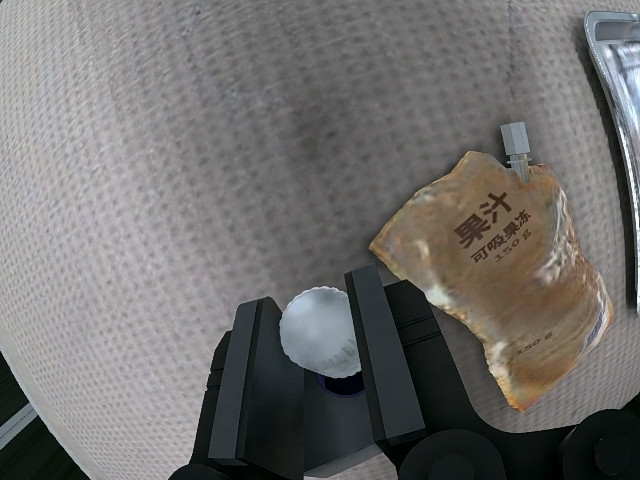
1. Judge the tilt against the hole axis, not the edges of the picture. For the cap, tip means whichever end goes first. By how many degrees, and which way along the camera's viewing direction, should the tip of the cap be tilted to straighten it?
11° toward the camera
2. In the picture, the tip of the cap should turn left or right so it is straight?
left
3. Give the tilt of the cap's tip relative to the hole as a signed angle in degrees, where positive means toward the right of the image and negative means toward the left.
+9°
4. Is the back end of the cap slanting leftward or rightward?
It slants leftward.
